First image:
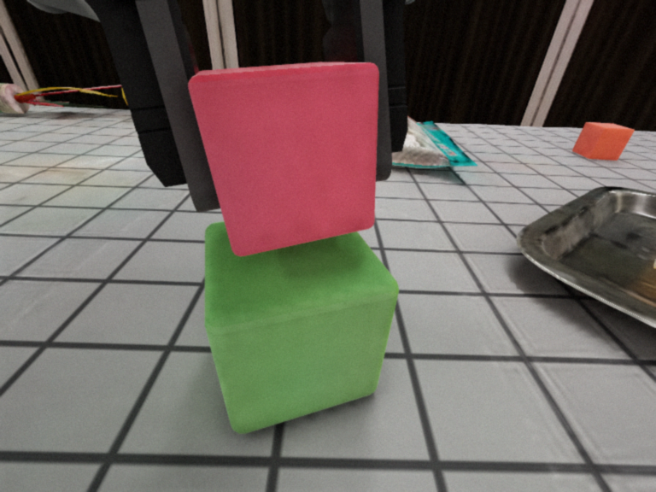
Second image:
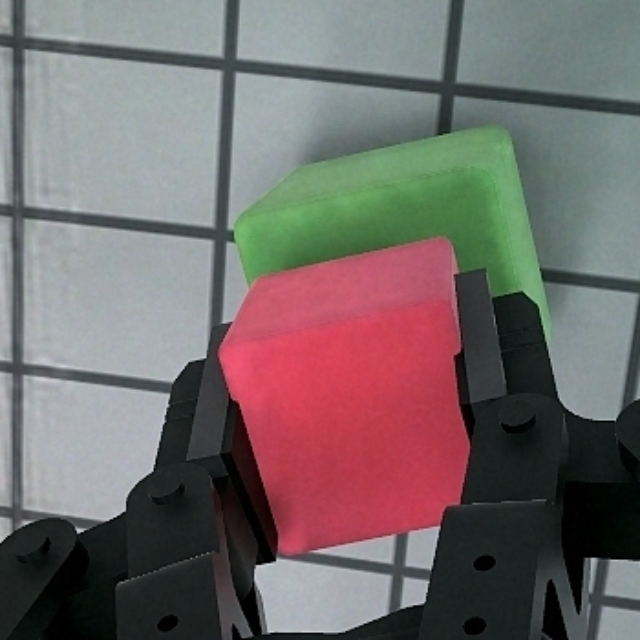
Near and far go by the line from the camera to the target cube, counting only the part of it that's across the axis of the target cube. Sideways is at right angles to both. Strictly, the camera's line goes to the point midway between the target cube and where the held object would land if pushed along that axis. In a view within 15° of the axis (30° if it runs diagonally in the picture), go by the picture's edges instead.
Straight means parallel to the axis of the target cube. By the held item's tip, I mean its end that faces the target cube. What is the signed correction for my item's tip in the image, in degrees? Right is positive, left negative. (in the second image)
6°
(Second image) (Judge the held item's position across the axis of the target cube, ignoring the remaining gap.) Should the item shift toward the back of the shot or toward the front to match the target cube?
Toward the front
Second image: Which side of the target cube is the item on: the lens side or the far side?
the far side
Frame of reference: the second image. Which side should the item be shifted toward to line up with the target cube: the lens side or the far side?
the lens side
